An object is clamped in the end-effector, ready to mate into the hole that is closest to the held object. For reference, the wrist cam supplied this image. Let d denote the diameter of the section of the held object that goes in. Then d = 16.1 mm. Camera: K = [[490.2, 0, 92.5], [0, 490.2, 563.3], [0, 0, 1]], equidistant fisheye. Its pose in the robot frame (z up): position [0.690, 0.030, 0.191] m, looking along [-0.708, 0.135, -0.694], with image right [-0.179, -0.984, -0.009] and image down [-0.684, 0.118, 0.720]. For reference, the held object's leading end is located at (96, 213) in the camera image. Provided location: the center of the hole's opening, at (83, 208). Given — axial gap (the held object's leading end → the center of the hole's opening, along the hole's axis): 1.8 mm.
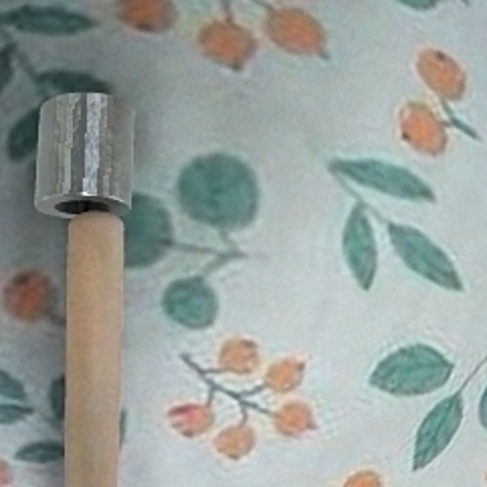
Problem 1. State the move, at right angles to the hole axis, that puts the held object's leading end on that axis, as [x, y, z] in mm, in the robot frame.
[0.8, 3.9, -0.2]
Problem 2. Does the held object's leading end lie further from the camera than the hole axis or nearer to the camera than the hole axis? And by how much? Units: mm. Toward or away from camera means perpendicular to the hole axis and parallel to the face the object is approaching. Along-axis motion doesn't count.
Hard to tell from this view: somewhere between 4.0 mm nearer and 6.0 mm further. A closer look or another angle would help.
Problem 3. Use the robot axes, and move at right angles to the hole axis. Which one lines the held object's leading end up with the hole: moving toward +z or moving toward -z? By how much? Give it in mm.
Unclear from this view: somewhere between 8.0 mm -z and 3.0 mm +z. A closer look or another angle would help.
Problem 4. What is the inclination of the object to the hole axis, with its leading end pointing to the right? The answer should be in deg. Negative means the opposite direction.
-0.9
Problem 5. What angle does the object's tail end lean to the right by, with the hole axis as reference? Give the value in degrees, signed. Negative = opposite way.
0.9
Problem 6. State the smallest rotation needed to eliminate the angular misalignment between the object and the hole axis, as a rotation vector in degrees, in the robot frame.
[-1, -4, -1]
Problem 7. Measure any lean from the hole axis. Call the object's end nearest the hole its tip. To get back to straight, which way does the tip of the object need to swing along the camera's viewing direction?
Toward the camera
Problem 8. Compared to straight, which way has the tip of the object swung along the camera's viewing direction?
Away from the camera
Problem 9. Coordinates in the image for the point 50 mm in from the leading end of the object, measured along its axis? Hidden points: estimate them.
(93, 374)
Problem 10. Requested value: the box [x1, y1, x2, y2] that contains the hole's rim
[54, 200, 112, 215]
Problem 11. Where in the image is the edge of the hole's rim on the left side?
(53, 207)
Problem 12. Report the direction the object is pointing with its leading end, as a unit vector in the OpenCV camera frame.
[0.02, -0.93, -0.37]
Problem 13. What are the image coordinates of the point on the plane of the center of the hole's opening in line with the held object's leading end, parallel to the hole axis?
(96, 208)
